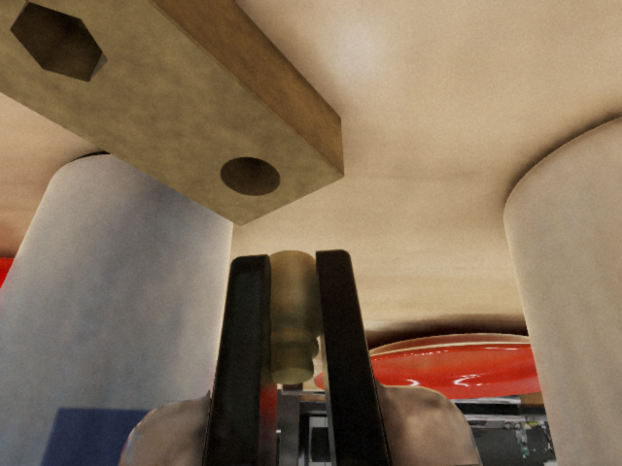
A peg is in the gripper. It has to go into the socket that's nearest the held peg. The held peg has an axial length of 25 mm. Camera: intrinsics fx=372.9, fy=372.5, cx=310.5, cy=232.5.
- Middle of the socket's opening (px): (250, 177)
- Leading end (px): (289, 267)
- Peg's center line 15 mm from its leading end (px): (291, 327)
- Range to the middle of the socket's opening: 9.9 cm
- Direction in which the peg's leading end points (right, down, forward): [-0.06, -0.75, 0.66]
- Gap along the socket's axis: 25 mm
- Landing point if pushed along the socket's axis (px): (292, 179)
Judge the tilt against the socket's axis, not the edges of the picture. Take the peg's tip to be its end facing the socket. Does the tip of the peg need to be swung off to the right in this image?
Yes.
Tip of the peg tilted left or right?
Left
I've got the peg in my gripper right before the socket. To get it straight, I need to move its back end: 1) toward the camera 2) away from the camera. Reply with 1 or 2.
2
